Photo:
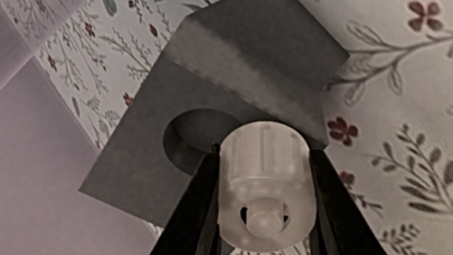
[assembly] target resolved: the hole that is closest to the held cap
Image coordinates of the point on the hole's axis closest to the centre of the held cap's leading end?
[203, 160]
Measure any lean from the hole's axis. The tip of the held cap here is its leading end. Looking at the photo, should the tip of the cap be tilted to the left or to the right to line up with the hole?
To the right.
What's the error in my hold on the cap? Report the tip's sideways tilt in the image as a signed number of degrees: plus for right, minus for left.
-3°
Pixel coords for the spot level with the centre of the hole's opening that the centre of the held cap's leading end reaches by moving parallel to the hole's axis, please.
[264, 144]
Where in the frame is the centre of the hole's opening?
[207, 145]
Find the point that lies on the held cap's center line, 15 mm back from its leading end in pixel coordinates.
[264, 203]
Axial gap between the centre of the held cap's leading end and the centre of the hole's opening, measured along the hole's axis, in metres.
0.0061 m
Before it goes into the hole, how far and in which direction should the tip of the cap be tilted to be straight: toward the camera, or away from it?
2° toward the camera
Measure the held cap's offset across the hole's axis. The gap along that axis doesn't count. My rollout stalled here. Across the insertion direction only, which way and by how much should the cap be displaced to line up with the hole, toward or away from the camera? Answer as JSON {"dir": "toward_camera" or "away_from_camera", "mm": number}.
{"dir": "away_from_camera", "mm": 3.4}
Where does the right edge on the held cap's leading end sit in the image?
[309, 164]
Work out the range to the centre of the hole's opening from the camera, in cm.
12.0 cm
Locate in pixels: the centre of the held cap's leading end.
[263, 159]
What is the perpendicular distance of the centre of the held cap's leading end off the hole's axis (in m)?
0.0185 m
